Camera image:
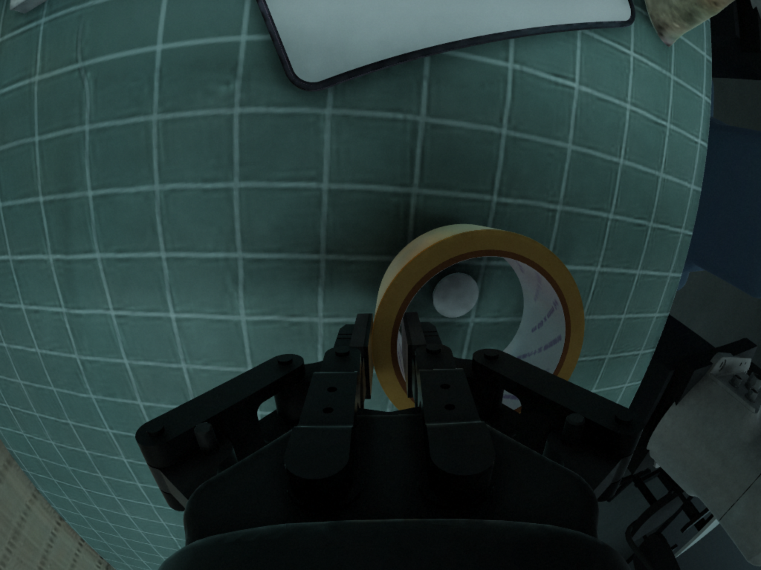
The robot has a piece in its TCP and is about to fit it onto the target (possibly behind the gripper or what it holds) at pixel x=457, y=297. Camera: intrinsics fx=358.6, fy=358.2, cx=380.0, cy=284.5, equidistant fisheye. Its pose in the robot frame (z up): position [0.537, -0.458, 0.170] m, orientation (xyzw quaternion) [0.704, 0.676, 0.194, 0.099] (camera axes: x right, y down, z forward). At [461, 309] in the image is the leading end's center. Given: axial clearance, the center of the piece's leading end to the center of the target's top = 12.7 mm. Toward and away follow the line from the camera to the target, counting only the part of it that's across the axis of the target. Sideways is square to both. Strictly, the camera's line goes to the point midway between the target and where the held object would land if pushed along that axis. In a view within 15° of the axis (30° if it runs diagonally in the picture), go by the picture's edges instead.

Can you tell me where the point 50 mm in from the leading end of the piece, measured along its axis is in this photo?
[483, 341]
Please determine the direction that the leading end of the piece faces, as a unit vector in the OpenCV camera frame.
[0.03, -0.21, 0.98]
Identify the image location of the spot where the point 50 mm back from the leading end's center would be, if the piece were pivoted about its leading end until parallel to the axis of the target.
[498, 361]
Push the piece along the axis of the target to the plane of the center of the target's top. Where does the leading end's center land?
[454, 299]
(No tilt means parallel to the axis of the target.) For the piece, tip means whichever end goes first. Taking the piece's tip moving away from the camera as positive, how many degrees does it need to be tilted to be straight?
-15°
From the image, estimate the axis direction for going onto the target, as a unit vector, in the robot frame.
[0.00, 0.00, -1.00]
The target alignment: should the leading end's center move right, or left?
Right
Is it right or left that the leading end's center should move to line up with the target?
Right
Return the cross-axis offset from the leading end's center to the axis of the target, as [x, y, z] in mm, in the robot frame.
[-1.1, 1.9, 0.0]
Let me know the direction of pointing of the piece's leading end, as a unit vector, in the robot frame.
[0.21, 0.16, -0.96]
